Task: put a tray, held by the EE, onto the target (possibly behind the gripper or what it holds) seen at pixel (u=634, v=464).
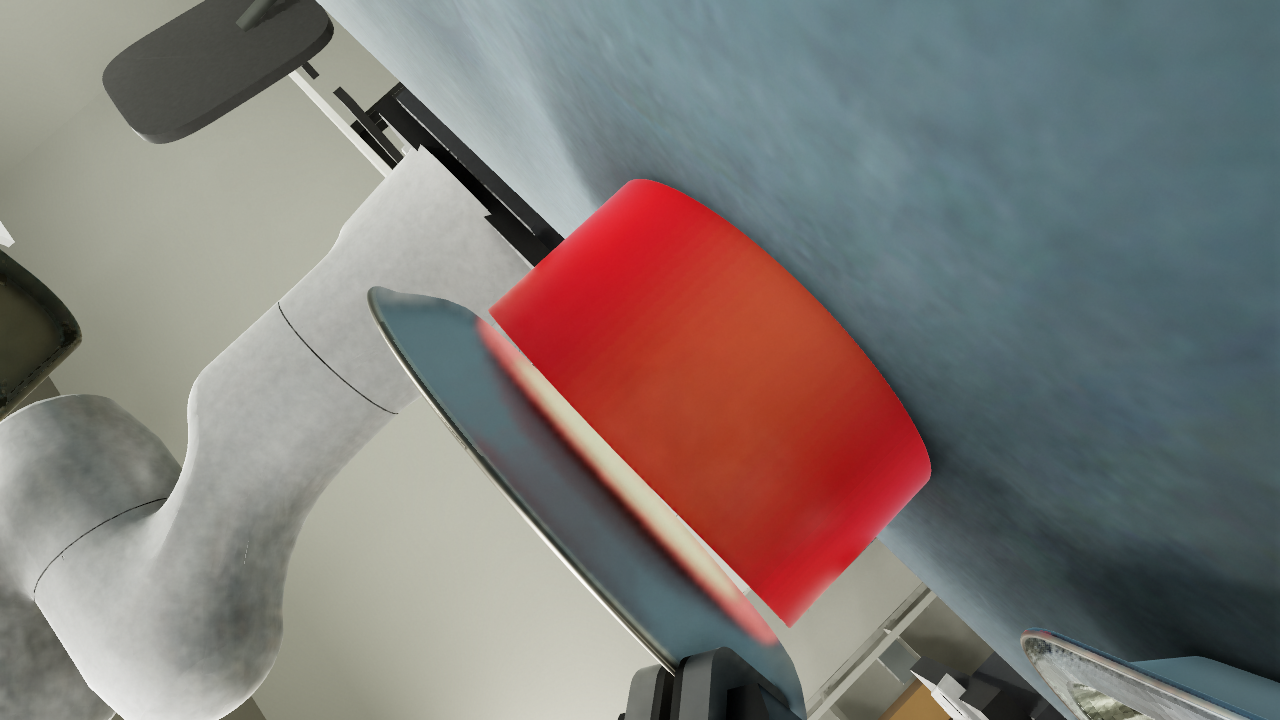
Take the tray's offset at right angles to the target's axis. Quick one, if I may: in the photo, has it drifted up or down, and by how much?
Down, 1.0 mm
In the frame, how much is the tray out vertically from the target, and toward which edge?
1.0 mm, toward the bottom edge
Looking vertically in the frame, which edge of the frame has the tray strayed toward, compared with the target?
The bottom edge
